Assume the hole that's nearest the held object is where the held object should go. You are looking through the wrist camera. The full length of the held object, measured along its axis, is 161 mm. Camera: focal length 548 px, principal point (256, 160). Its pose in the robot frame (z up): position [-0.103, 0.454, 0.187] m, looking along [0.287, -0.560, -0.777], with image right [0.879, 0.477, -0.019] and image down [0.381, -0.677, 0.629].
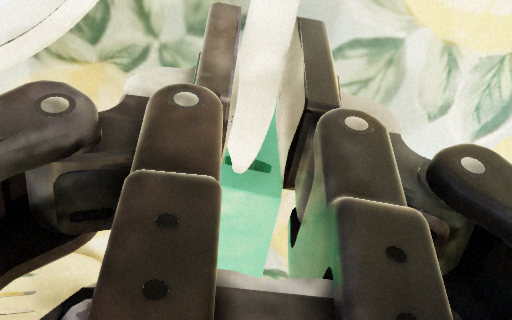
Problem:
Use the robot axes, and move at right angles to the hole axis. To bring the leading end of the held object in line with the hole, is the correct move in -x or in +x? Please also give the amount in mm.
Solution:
+x, 3 mm
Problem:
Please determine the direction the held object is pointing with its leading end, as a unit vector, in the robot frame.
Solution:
[0.34, -0.93, -0.13]
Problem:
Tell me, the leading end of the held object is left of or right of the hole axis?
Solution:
left
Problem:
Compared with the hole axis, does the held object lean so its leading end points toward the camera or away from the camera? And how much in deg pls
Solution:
away, 7.6 degrees
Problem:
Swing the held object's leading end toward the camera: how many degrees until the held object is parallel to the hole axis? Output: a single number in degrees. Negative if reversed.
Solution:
7.6
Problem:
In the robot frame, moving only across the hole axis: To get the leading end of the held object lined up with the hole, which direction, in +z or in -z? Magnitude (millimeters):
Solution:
-z, 7 mm
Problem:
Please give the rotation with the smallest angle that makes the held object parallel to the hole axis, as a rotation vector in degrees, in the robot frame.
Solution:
[-7, -3, 0]
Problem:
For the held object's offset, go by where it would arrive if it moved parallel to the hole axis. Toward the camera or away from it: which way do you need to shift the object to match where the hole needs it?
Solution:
Away
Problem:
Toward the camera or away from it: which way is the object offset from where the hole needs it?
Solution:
Toward
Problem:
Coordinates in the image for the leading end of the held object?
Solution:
(239, 169)
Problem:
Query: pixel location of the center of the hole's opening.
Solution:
(248, 163)
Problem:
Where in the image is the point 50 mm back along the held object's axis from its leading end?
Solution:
(267, 21)
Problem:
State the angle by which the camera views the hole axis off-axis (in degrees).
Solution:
50.9 degrees
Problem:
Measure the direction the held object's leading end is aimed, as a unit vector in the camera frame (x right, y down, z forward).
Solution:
[-0.15, 0.68, 0.72]
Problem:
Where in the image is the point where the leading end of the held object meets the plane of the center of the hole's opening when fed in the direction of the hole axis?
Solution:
(237, 178)
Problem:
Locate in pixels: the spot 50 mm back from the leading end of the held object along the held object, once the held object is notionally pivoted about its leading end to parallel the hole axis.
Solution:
(268, 6)
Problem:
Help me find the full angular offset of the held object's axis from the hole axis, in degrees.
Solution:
7.7 degrees
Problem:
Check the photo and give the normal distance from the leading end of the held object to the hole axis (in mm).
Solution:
8 mm
